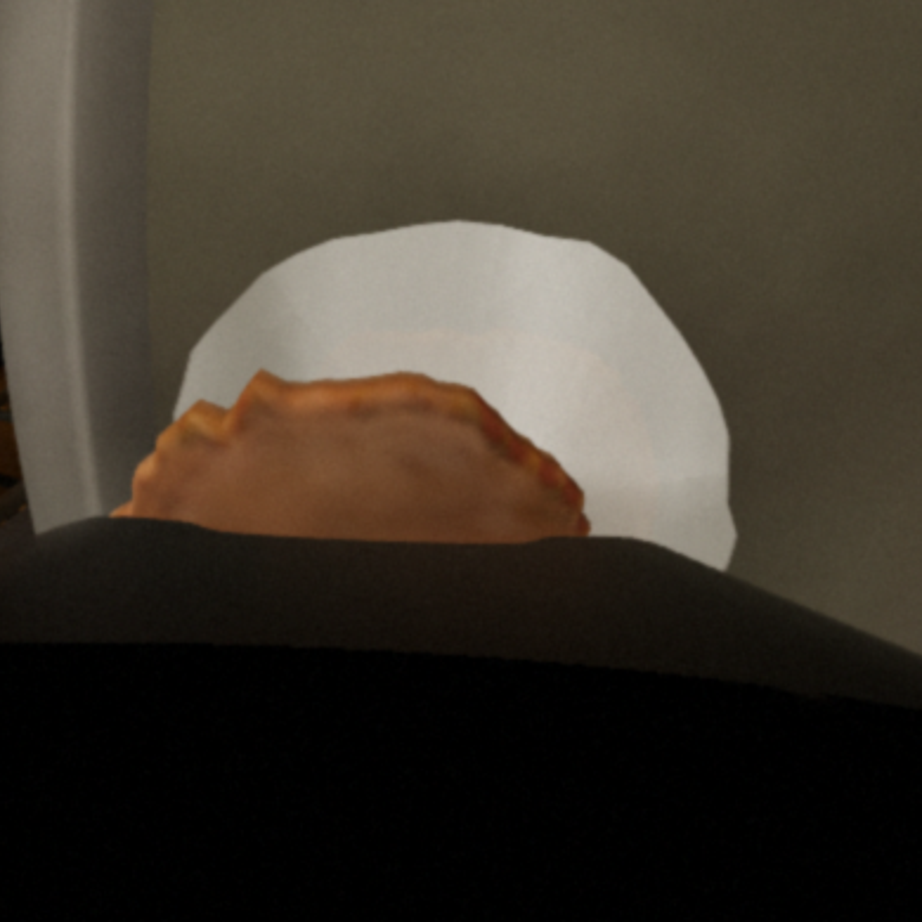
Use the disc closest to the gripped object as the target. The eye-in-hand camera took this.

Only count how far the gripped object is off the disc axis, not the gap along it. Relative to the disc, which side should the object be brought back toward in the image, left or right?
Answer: Right
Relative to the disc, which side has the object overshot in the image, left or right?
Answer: Left
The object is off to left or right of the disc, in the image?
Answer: Left
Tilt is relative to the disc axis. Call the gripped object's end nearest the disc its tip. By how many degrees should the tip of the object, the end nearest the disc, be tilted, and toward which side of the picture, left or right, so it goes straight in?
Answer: 16° to the right
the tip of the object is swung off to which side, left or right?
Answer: left
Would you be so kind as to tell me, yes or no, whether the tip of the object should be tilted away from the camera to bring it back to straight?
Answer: Yes
